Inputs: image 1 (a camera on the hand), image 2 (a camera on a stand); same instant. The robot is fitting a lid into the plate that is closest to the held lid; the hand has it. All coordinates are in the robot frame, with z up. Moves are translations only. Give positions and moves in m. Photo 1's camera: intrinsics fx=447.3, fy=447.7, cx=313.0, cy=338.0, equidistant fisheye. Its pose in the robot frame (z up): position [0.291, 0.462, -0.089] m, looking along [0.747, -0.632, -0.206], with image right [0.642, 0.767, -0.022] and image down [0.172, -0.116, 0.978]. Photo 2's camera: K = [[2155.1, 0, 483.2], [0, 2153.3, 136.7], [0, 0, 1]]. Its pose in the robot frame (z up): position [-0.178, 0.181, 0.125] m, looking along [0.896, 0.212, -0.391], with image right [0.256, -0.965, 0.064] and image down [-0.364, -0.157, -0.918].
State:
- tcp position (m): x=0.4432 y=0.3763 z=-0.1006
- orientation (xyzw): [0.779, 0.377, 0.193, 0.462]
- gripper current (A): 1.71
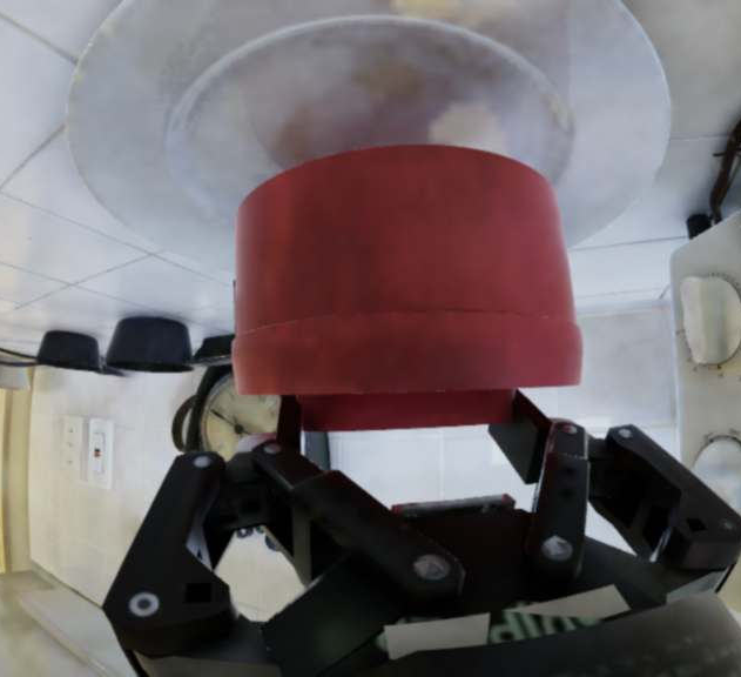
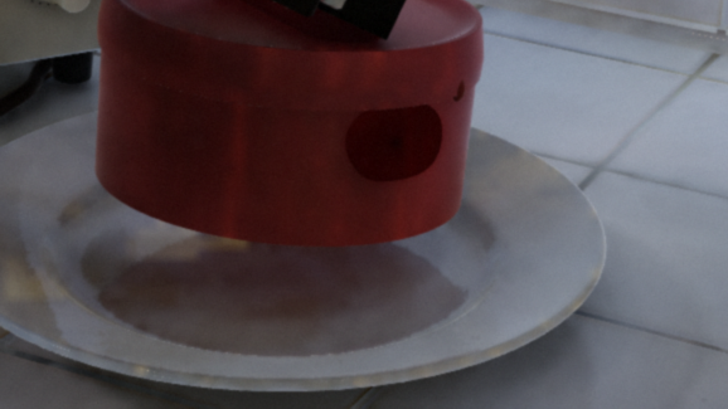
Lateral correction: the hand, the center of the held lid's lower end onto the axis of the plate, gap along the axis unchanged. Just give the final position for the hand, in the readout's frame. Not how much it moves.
x=0.4299 y=0.3738 z=-0.1006
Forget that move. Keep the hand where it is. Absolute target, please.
x=0.4432 y=0.3763 z=-0.1006
